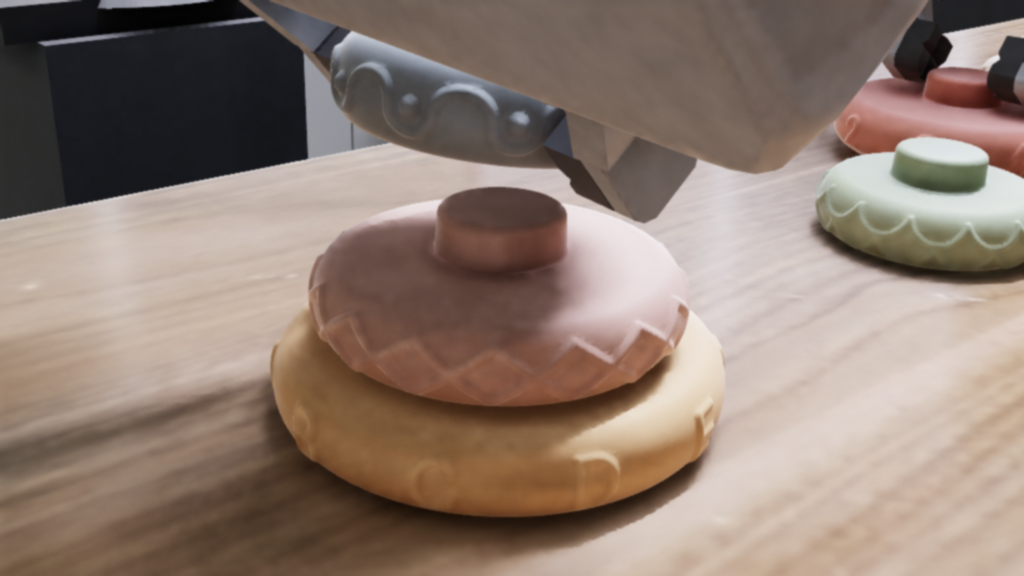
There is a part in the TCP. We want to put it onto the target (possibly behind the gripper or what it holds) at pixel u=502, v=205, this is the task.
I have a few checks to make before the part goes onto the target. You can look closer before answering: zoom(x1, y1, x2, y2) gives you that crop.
zoom(190, 0, 660, 470)
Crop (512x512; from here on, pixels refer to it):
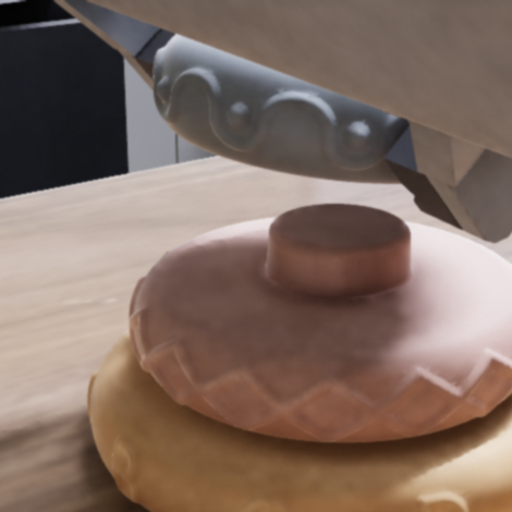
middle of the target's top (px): (340, 224)
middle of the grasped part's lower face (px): (322, 144)
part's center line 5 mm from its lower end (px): (326, 117)
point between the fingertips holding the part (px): (344, 140)
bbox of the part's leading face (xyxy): [166, 108, 476, 189]
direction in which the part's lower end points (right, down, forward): [-0.14, 0.93, 0.34]
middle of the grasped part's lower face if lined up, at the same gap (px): (342, 147)
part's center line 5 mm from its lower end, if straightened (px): (323, 117)
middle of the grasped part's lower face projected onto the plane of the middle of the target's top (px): (320, 221)

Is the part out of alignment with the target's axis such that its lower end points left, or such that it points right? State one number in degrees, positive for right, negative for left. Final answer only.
-6

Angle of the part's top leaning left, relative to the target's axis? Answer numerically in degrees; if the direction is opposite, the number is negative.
-6

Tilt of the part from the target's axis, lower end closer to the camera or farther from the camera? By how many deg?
4 degrees closer

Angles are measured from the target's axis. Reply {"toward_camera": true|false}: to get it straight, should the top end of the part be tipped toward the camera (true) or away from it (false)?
{"toward_camera": true}

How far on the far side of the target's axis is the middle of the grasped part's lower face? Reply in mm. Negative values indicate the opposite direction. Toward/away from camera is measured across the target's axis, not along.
+1.2
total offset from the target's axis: 3.7 mm
